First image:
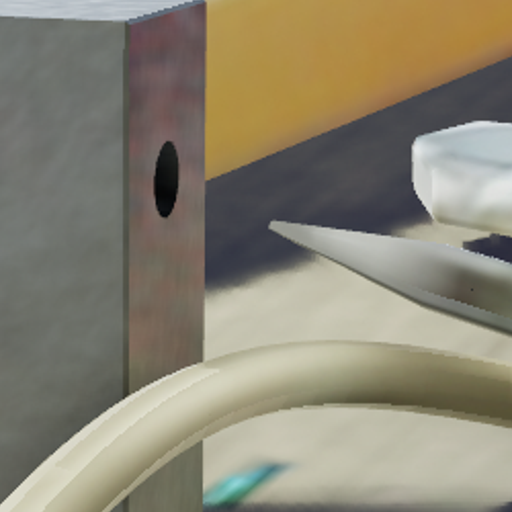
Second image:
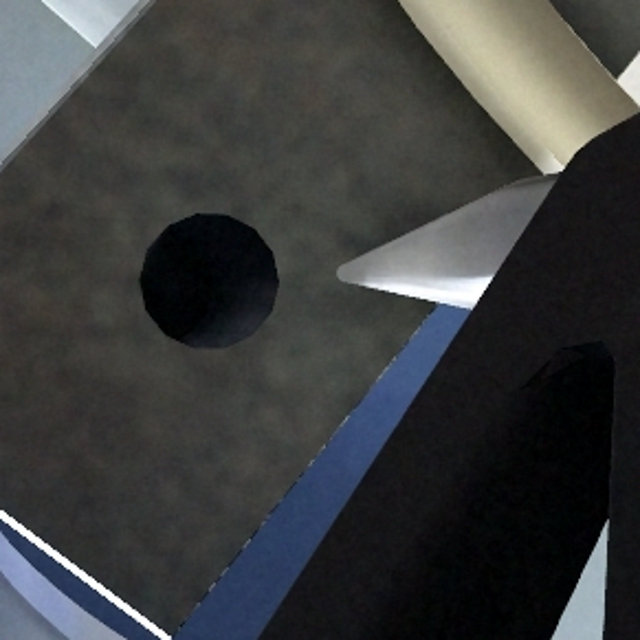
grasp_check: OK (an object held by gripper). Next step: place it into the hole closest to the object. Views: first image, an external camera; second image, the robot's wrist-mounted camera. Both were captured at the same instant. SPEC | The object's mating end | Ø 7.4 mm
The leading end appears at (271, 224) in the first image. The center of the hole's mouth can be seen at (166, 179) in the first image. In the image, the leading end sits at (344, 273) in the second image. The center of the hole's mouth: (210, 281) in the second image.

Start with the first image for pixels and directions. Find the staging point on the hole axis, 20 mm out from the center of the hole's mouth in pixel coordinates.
(340, 190)

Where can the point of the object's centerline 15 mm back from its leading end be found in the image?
(395, 263)

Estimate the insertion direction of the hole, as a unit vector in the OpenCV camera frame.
[-0.95, -0.04, 0.30]

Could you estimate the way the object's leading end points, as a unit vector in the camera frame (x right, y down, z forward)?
[-0.87, -0.25, 0.42]

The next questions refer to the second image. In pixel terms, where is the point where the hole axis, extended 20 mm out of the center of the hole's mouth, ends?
(279, 275)

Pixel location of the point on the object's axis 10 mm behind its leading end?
(433, 262)

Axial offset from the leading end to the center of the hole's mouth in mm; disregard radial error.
13.3 mm

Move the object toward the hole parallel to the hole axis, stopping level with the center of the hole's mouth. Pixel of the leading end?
(293, 277)

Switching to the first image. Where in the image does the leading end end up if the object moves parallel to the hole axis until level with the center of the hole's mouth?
(155, 217)

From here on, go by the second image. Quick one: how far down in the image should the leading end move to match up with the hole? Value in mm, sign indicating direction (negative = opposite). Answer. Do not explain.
0.3

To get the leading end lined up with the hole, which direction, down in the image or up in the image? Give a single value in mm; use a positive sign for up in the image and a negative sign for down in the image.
-0.3

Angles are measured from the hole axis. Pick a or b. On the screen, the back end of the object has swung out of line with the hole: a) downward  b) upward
b

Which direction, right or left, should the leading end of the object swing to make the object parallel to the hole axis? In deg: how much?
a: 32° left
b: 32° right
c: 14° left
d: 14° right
d

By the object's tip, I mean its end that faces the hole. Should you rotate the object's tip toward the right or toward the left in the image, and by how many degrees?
Toward the right, 14°

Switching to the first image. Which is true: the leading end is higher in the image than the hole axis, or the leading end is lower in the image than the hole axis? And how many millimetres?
lower, 4.2 mm

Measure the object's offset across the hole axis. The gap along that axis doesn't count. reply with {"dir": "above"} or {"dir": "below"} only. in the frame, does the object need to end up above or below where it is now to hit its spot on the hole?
{"dir": "above"}
